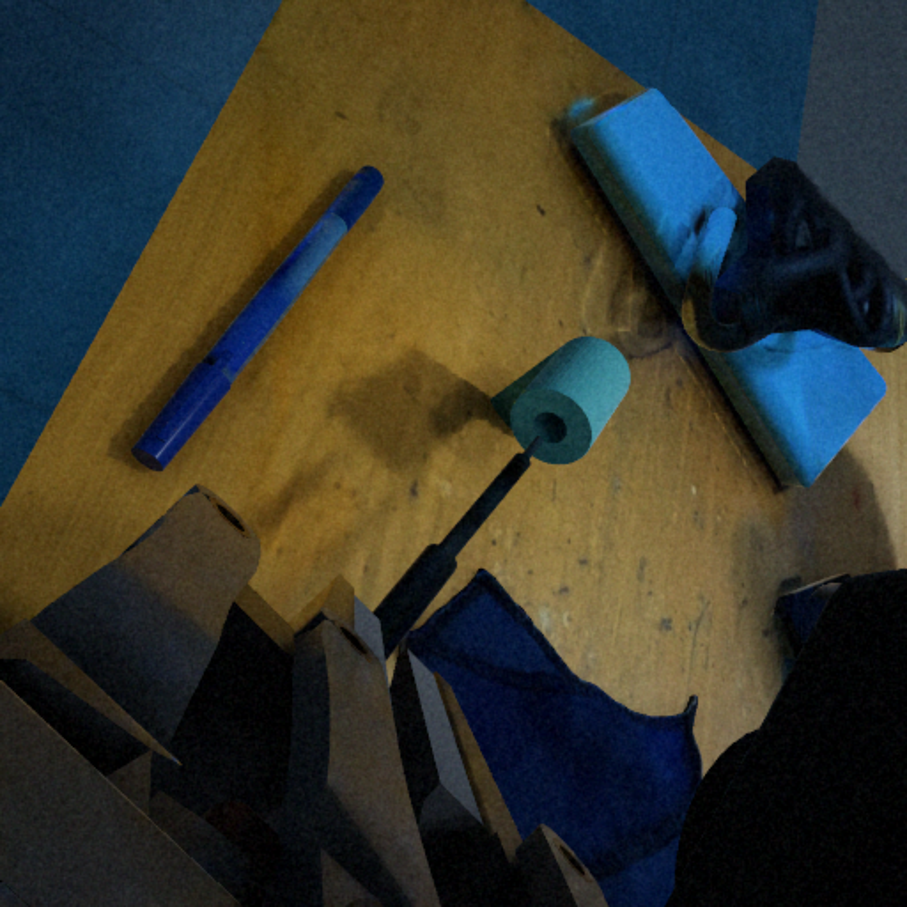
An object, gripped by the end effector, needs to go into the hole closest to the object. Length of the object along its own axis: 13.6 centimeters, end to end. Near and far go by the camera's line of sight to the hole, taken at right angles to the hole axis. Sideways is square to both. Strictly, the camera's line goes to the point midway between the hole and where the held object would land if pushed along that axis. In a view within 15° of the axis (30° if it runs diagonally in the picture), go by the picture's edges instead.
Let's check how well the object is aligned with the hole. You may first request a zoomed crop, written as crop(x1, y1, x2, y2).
crop(450, 360, 630, 540)
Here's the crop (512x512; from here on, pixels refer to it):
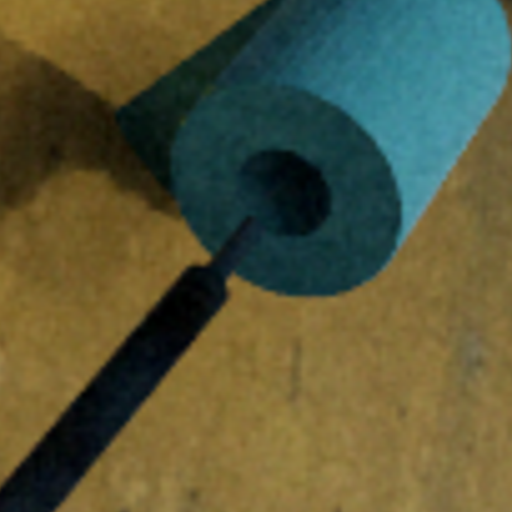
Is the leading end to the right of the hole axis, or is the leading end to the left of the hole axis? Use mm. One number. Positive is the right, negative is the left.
0
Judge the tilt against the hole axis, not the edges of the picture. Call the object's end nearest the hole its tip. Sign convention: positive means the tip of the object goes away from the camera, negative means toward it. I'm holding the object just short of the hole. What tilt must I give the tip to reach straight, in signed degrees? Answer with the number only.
9
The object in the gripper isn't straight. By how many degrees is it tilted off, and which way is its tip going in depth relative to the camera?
9°, tip toward the camera
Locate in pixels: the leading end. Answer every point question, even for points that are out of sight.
x=254, y=226
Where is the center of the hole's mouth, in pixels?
x=283, y=192
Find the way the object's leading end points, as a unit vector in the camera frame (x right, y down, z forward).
[0.53, -0.58, 0.62]
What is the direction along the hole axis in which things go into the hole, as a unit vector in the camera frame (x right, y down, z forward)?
[0.46, -0.51, 0.73]
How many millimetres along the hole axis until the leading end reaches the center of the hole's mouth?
6 mm
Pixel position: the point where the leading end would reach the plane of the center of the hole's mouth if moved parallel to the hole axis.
x=280, y=192
